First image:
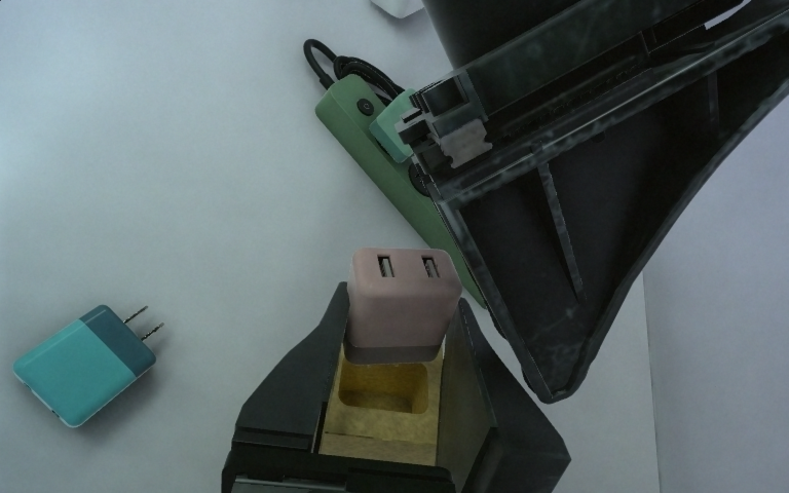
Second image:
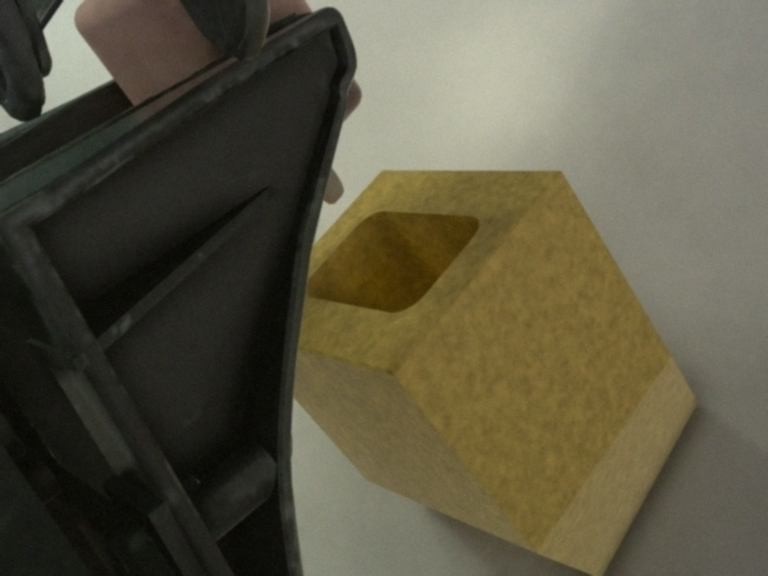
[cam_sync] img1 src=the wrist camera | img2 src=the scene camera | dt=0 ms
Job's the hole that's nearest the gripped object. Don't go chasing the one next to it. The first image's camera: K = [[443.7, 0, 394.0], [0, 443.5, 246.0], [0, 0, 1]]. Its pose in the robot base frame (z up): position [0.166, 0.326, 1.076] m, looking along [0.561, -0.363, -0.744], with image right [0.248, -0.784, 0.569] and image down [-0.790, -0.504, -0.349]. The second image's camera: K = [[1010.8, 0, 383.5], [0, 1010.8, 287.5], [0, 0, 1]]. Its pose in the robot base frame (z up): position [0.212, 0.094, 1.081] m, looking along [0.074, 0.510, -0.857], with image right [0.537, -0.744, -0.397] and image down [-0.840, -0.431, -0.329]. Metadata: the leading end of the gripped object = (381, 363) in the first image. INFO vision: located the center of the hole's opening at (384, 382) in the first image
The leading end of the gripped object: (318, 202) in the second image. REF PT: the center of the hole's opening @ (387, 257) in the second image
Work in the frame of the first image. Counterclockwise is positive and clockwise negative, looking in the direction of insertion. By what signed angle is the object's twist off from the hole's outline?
+11°

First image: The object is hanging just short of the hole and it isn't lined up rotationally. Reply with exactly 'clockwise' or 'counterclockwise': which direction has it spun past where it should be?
counterclockwise

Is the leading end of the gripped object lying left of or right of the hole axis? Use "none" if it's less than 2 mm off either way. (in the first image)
Left

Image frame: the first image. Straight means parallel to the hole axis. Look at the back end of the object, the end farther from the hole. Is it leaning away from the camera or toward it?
Away

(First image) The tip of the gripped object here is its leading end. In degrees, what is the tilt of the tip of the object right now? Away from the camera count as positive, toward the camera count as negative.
-3°

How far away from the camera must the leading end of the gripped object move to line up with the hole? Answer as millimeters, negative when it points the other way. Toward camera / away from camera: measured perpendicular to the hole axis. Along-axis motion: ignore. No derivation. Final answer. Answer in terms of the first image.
4.0

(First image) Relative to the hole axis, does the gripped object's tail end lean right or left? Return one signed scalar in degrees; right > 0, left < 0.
-1
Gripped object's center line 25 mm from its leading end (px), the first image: (391, 328)
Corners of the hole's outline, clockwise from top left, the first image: (343, 351), (427, 362), (429, 415), (336, 404)
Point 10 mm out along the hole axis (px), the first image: (388, 371)
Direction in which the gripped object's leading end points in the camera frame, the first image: [-0.19, 0.77, 0.61]
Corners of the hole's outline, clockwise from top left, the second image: (370, 210), (489, 217), (407, 315), (294, 294)
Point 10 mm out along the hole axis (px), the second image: (363, 226)
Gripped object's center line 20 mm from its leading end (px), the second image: (268, 129)
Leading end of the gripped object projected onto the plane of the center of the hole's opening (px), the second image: (366, 265)
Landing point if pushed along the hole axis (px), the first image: (374, 386)
